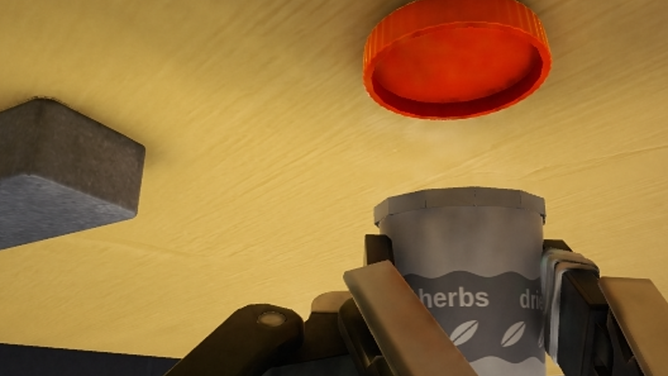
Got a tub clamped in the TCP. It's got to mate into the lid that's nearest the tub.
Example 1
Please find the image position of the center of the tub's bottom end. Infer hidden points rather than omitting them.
(458,207)

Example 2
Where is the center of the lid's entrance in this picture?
(455,77)

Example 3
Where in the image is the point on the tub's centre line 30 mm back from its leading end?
(464,323)

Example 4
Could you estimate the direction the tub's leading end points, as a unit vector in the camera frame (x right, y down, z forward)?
[0.01, -0.95, 0.33]

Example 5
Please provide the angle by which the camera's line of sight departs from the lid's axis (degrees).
59°

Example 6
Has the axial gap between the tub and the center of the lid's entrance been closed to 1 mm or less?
no

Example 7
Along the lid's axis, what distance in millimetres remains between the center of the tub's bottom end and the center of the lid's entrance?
34.5 mm

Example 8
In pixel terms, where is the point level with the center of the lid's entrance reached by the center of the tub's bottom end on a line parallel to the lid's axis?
(448,96)

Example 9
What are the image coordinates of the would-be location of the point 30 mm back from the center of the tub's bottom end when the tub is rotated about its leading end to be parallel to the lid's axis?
(468,321)

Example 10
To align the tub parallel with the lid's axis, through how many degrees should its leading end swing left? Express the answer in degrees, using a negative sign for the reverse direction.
2

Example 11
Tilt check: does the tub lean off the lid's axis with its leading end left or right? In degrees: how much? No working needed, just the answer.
right, 2°

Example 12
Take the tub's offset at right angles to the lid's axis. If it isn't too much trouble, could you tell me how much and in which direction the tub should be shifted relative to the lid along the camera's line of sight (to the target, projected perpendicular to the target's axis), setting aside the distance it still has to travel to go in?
10.6 mm toward the camera

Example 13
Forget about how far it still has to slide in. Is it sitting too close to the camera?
No

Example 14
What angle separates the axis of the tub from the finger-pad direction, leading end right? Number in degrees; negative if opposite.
-1

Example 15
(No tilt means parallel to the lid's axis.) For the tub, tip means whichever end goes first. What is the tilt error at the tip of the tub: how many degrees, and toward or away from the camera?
7° toward the camera

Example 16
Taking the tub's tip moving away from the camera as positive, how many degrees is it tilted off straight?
-7°
